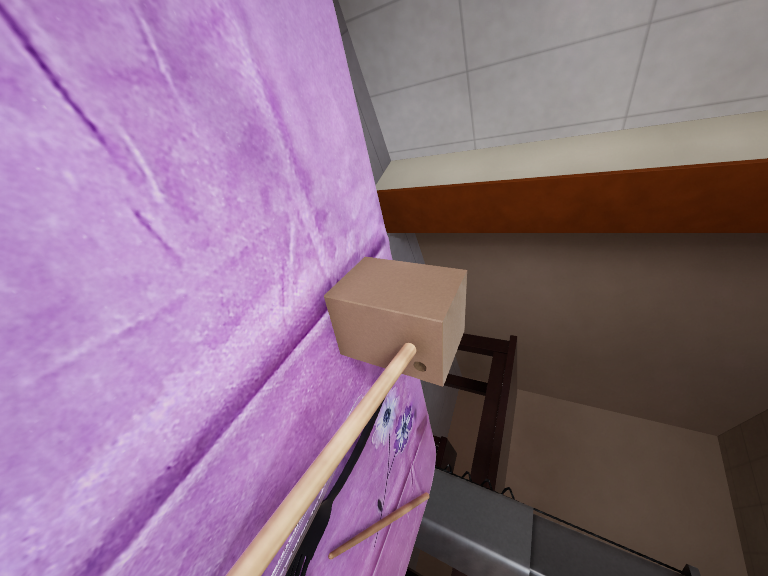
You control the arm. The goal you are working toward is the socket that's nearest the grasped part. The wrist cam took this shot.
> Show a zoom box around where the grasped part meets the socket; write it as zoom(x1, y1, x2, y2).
zoom(360, 300, 480, 420)
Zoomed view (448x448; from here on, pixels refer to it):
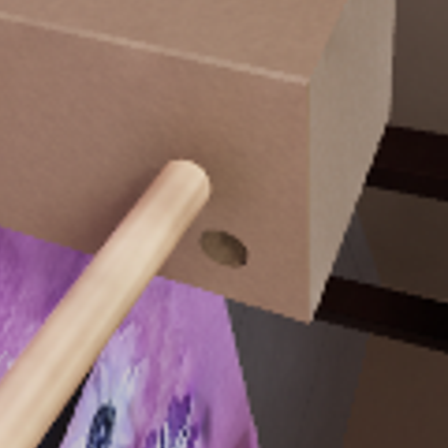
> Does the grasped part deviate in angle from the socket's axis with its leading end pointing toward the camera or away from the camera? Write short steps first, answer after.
Leading end at (188, 179)
30 mm back along its center line: (90, 313)
If it were straight, that would be at (100, 340)
The difference has a component of 16.5 px toward the camera
At about 4.14 px/mm, that's 16.5 / 4.14 = 4.0 mm
Its tail end leans asin(4.0 / 30) = 8° that way, so its leading end points away from the camera
Final answer: Away
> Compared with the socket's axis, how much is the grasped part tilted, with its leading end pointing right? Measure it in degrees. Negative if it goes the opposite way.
5
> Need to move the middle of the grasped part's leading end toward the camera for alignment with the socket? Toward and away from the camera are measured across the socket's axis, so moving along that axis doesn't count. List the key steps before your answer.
Leading end at (188, 179), socket at (223, 248)
Gap along the axis ≈ 4.3 mm
Pushed straight in, it lands at (199, 159)
Its miss has a component of 65.9 px toward the camera
Scale that way ≈ 4.04 px/mm
Offset = 65.9 / 4.04 = 16.3 mm
Final answer: No
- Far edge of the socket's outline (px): (216, 262)
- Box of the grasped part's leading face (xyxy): [165, 157, 212, 201]
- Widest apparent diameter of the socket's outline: 54 px
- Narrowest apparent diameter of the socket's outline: 31 px
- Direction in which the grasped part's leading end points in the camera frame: [0.48, -0.40, 0.78]
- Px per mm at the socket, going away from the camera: 3.8
